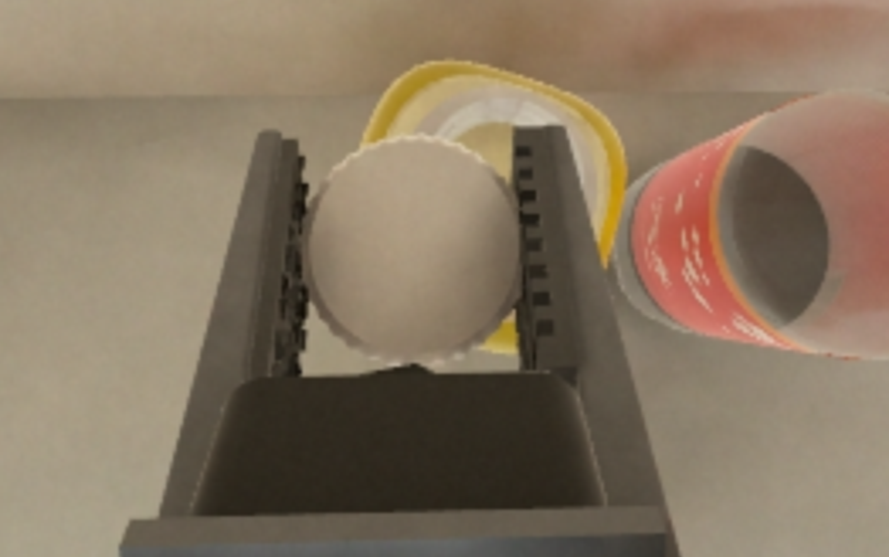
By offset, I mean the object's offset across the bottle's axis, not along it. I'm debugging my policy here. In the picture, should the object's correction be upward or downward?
Upward
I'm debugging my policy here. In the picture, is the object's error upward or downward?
Downward
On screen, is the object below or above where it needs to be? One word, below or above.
below
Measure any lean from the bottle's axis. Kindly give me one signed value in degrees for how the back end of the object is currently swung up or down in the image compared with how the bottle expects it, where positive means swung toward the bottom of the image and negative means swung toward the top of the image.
-5°
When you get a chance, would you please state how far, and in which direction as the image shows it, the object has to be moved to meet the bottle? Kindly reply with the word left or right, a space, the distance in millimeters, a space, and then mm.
right 14.0 mm
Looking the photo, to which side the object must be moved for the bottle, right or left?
Right
